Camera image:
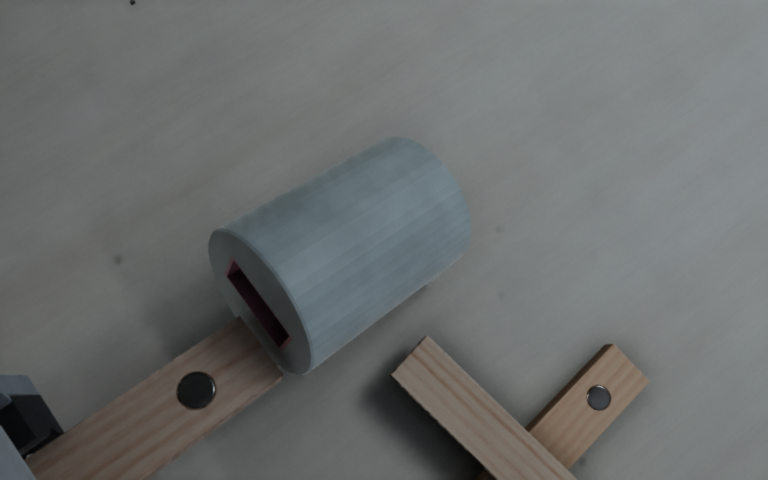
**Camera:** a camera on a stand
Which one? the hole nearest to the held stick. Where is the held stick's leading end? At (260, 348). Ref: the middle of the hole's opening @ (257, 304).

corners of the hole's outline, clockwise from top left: (233, 259), (289, 335), (279, 348), (226, 276)
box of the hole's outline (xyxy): [226, 259, 289, 348]
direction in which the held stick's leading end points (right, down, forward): [0.75, -0.52, 0.42]
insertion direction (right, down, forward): [0.71, -0.47, 0.53]
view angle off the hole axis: 71°
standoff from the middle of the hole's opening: 2 mm
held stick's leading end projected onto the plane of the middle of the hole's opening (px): (267, 343)
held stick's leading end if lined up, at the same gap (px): (249, 309)

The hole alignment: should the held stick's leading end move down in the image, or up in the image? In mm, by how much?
9 mm up

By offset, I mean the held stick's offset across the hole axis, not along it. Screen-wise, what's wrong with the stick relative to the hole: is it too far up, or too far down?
It's too far down on the screen.

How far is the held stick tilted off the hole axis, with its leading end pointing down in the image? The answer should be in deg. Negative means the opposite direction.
-1

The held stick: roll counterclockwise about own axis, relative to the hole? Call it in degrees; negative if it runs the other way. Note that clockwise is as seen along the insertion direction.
5

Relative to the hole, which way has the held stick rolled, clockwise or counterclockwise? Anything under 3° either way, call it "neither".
counterclockwise

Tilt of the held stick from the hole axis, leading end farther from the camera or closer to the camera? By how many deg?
7° closer

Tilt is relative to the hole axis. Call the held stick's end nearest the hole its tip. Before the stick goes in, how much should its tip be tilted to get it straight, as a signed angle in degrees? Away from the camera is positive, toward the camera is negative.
+7°

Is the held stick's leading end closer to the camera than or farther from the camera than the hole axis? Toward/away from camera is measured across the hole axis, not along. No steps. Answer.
farther

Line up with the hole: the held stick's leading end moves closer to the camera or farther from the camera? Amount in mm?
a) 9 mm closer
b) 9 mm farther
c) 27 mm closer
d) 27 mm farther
a

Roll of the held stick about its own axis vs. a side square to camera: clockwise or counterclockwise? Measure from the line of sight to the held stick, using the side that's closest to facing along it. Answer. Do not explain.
counterclockwise
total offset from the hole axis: 13 mm
